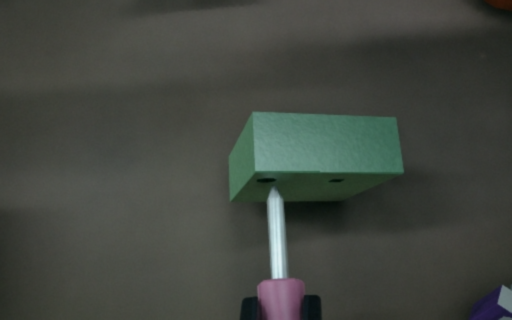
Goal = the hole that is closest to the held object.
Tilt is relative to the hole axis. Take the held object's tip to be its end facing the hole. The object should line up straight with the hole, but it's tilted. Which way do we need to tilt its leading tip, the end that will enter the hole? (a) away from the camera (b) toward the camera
b

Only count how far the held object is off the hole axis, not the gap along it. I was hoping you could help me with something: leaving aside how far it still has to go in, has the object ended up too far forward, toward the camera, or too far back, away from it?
back

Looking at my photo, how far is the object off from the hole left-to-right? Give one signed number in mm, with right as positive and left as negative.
+3.4 mm

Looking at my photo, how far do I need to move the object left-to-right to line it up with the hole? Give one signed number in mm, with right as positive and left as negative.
-3.4 mm
